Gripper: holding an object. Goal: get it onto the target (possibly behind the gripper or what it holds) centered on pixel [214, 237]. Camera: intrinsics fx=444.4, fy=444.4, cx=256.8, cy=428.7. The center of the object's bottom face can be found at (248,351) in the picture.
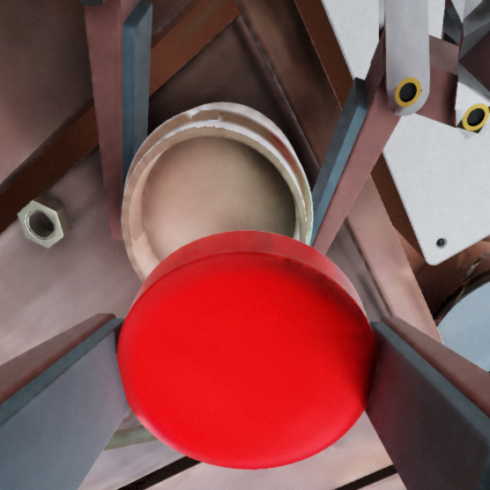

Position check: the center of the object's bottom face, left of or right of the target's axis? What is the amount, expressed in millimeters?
right, 12.3 mm
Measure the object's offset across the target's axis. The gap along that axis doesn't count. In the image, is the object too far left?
No
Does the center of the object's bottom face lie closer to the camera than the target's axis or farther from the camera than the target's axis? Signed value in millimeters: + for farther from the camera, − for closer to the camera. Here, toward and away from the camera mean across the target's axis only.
15.0
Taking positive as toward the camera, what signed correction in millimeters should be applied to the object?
+15.0 mm
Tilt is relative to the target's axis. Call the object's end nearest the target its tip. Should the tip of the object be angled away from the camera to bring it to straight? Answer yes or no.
yes
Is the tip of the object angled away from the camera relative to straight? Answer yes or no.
no
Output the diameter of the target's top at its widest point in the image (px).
199 px
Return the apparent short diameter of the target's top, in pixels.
182 px
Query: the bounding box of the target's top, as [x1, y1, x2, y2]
[121, 126, 306, 323]
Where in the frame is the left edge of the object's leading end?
(128,334)
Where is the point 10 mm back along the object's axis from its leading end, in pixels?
(247,376)
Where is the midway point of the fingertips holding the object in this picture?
(248,356)
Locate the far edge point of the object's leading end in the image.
(233,436)
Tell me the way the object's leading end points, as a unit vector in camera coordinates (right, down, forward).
[0.01, -0.67, 0.74]
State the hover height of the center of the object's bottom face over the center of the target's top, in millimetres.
34.5 mm
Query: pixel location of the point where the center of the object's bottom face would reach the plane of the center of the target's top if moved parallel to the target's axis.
(250,296)
